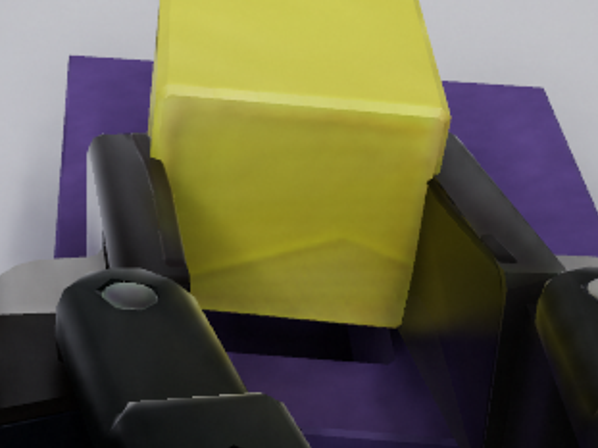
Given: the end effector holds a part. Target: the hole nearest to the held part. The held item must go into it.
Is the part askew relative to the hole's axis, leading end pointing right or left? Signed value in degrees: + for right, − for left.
0
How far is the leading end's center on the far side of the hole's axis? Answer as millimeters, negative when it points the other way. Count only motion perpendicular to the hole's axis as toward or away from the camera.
-0.1
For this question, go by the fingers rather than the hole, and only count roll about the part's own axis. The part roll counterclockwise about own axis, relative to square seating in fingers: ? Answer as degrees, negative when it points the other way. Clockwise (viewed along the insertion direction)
-7
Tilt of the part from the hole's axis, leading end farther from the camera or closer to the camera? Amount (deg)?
1° closer
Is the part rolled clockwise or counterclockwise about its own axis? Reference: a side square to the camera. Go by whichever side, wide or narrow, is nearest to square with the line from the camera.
Counterclockwise
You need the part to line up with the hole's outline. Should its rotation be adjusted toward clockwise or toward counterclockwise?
It should be adjusted toward counterclockwise.
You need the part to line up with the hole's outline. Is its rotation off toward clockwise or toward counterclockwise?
It's off toward clockwise.
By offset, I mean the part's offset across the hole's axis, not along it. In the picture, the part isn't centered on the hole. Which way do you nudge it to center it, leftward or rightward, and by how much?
Leftward, 1.6 mm
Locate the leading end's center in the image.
(265, 244)
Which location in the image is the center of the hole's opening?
(248, 270)
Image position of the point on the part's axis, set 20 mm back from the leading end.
(287, 106)
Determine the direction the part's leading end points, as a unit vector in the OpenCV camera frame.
[-0.03, 0.86, 0.51]
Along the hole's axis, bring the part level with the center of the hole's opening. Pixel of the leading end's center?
(260, 273)
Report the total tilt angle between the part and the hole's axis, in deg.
1
